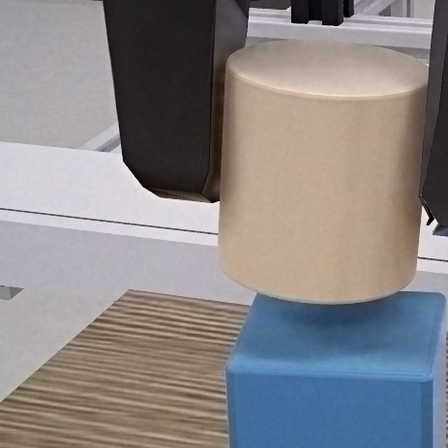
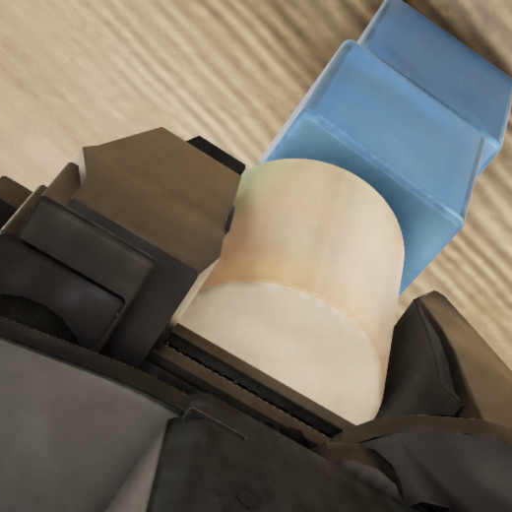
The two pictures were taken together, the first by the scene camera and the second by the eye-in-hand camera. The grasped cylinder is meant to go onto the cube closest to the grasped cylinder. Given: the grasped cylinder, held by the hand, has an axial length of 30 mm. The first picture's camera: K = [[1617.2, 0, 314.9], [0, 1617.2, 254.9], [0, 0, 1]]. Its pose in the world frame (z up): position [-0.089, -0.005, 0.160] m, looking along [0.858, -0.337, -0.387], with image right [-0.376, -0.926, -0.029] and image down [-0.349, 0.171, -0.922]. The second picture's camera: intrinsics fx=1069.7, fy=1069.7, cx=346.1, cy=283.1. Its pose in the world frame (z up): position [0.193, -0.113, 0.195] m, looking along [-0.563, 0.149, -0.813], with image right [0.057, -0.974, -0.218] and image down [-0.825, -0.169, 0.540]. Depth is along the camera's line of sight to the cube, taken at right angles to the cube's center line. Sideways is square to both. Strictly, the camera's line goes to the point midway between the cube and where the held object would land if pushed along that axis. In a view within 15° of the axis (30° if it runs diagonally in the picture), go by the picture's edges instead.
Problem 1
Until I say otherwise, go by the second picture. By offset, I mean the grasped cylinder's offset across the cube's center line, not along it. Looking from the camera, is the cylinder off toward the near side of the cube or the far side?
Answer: Near side
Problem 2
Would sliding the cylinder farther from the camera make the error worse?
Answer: No
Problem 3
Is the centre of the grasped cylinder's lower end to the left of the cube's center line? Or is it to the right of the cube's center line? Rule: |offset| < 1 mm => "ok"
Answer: left
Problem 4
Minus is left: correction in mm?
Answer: 3.0 mm
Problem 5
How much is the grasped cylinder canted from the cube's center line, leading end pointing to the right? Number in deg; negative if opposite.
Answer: -5
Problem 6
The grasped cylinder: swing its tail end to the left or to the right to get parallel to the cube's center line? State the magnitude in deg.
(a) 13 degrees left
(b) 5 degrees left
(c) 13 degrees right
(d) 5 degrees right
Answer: b
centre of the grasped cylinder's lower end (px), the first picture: [316, 265]
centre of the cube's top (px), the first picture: [339, 326]
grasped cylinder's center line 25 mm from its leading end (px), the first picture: [328, 99]
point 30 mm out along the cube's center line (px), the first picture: [334, 130]
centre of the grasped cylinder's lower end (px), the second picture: [304, 245]
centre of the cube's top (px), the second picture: [334, 231]
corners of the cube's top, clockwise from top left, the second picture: [304, 105], [468, 225], [360, 341], [208, 236]
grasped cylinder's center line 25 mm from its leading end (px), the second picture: [272, 354]
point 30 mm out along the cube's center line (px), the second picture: [281, 347]
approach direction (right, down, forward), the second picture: [0.22, -0.54, 0.81]
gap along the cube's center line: 9.1 mm
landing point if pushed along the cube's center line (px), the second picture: [319, 214]
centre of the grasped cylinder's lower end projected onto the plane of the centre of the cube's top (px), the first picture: [318, 322]
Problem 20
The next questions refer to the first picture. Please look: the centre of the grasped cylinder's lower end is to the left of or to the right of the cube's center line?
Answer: left
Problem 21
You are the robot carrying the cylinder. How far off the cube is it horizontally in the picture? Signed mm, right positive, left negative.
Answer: -3.1 mm
